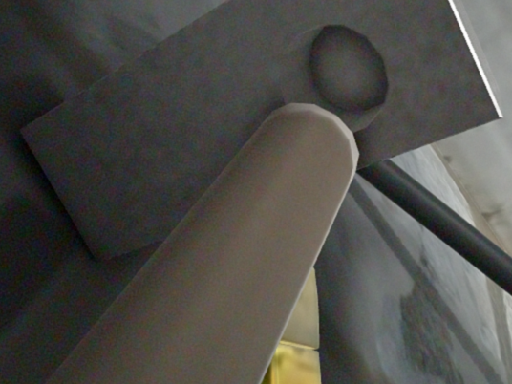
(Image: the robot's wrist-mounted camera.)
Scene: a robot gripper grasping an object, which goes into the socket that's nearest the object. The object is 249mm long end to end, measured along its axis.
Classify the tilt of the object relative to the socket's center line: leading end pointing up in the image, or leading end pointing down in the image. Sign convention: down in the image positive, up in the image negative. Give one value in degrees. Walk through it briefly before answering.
Leading end at (308, 148)
50 mm back along its center line: (217, 308)
If it were straight, that would be at (208, 251)
The difference has a component of 62.2 px down in the image
At about 5.17 px/mm, that's 62.2 / 5.17 = 12.0 mm
Its back end leans asin(12.0 / 50) = 14° that way, so its leading end points up in the image
Answer: -14

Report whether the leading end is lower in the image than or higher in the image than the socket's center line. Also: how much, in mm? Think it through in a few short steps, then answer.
Leading end at (308, 148), socket at (331, 81)
Gap along the axis ≈ 3.2 mm
Pushed straight in, it lands at (312, 144)
Its miss has a component of 64.0 px down in the image
Scale that way ≈ 3.88 px/mm
Offset = 64.0 / 3.88 = 16.5 mm
Answer: 16.5 mm lower
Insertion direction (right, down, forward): [0.35, -0.31, 0.88]
